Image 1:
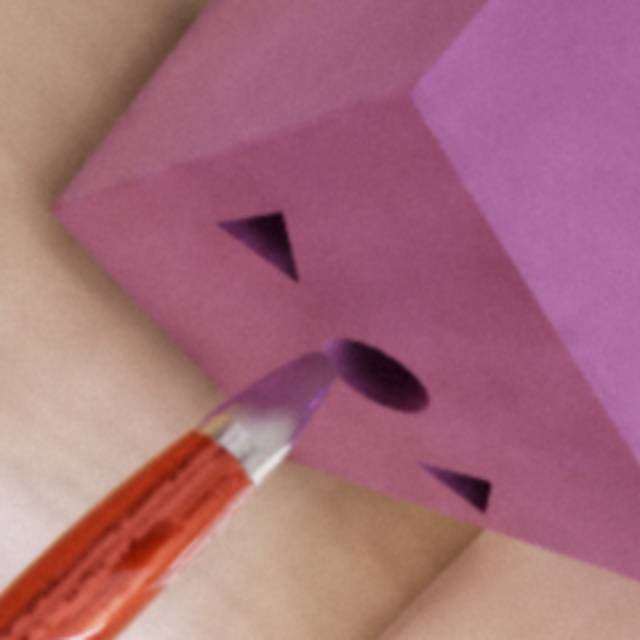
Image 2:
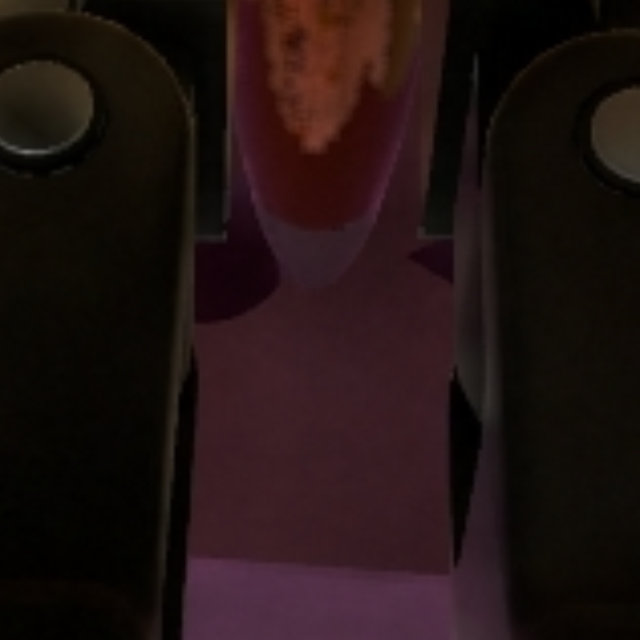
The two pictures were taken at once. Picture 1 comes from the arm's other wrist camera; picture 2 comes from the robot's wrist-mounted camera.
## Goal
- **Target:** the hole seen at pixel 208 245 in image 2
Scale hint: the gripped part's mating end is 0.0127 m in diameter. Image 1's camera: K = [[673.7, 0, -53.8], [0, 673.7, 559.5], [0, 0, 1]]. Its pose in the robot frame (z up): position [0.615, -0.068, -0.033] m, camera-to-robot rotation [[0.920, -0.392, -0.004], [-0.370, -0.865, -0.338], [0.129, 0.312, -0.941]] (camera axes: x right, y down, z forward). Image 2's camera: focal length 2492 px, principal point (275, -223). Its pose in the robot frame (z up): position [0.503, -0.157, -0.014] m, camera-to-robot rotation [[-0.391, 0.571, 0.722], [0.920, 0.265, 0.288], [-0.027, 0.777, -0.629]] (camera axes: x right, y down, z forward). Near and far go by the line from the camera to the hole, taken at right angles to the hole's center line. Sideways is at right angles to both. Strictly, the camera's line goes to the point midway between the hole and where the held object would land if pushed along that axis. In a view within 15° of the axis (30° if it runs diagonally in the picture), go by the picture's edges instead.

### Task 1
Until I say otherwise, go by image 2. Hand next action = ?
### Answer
Tilt the gripped part's back end 6° to the left and 2° further from the camera, pivoting on its leading end. Move the gripped part 7.7 mm to the left and 6.8 mm further from the camera. Then guide it straight in.
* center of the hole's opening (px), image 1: (373, 376)
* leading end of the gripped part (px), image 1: (324, 362)
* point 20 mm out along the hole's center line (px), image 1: (255, 506)
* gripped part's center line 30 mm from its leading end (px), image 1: (122, 553)
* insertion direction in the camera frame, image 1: [0.63, -0.76, -0.17]
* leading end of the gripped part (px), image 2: (313, 267)
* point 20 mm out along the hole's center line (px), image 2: (174, 113)
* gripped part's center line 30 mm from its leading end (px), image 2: (323, 58)
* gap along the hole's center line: 5.0 mm
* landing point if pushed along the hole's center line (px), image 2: (319, 298)
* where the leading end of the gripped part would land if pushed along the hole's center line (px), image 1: (358, 325)
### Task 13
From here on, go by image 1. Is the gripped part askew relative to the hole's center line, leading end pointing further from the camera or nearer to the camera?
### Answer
further
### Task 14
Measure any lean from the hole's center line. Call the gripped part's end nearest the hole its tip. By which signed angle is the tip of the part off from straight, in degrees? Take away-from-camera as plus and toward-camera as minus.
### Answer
+4°
